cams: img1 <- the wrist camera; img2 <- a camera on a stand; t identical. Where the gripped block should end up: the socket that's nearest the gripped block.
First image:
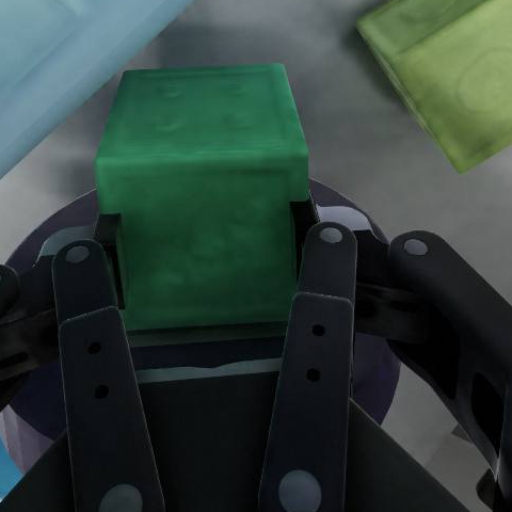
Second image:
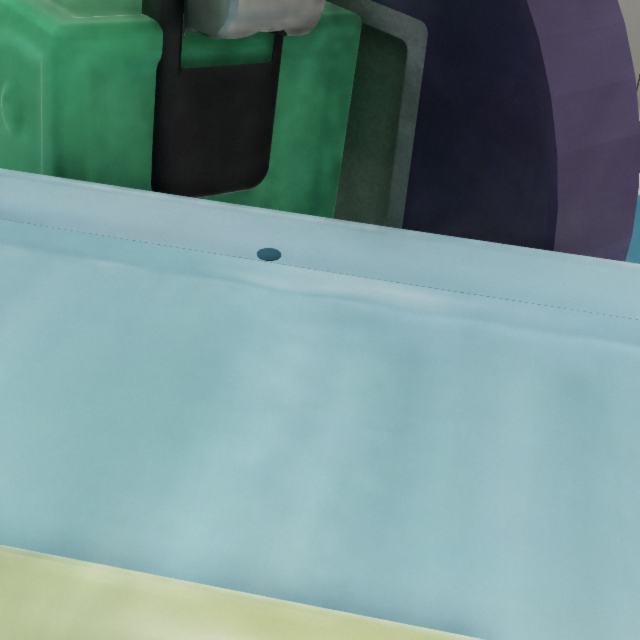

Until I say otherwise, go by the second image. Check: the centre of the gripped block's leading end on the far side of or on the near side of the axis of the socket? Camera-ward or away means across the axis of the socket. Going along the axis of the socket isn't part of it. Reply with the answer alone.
Far side

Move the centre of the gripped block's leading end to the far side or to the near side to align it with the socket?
Near side

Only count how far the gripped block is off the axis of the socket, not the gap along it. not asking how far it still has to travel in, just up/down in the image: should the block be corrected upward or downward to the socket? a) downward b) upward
a

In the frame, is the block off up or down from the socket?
up

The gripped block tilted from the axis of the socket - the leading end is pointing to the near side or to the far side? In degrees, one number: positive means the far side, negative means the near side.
+1

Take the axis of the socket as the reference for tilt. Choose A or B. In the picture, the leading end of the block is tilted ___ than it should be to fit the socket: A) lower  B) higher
A

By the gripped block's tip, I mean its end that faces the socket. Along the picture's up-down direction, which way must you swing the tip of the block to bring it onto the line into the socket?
Upward

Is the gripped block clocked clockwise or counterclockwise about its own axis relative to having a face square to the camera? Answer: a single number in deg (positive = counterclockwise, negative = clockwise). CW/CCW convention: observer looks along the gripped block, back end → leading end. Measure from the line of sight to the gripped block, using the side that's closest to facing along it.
-23
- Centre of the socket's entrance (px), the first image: (196, 262)
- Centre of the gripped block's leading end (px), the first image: (212, 256)
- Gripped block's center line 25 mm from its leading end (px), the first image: (209, 188)
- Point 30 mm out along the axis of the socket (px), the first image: (190, 179)
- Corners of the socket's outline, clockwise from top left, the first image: (122, 216), (273, 206), (293, 323), (91, 338)
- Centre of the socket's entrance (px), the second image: (294, 143)
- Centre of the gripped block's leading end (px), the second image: (259, 119)
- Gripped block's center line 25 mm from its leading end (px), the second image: (144, 132)
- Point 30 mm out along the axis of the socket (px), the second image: (159, 173)
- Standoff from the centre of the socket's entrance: 0.0046 m
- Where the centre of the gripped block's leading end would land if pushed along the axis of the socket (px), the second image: (278, 115)
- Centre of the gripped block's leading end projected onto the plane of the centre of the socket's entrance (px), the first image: (213, 269)
